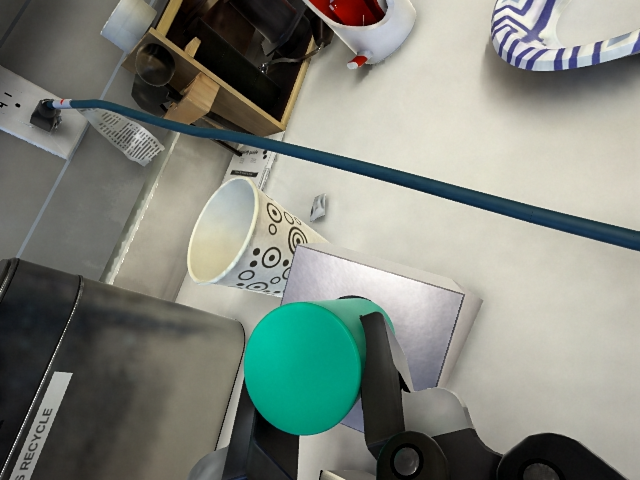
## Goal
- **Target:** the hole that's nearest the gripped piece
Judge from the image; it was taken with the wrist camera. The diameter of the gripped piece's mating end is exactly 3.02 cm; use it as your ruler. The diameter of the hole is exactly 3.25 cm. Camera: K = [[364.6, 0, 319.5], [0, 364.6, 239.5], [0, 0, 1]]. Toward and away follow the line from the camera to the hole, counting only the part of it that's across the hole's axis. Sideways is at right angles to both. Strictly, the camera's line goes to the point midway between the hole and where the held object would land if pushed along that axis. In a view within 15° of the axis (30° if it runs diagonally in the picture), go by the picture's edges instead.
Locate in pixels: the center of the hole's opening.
(353, 331)
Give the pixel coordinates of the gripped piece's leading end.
(357, 337)
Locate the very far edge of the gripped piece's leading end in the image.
(336, 369)
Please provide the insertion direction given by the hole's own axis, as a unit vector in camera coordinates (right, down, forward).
[0.25, -0.01, 0.97]
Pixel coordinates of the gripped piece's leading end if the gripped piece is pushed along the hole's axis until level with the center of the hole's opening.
(363, 325)
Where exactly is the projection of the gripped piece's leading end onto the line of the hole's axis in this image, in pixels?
(345, 343)
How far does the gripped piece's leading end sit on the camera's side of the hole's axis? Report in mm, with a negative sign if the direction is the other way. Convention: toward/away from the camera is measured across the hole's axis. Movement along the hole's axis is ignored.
+5.0
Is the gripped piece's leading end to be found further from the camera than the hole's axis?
no
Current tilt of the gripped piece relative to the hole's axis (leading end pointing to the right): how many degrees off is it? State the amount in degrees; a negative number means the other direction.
+9
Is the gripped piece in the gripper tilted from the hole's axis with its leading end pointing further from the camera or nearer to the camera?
further
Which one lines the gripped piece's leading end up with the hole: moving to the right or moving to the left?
left
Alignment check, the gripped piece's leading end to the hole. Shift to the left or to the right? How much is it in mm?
2.6 mm left
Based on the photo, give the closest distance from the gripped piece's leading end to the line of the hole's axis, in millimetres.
5.6
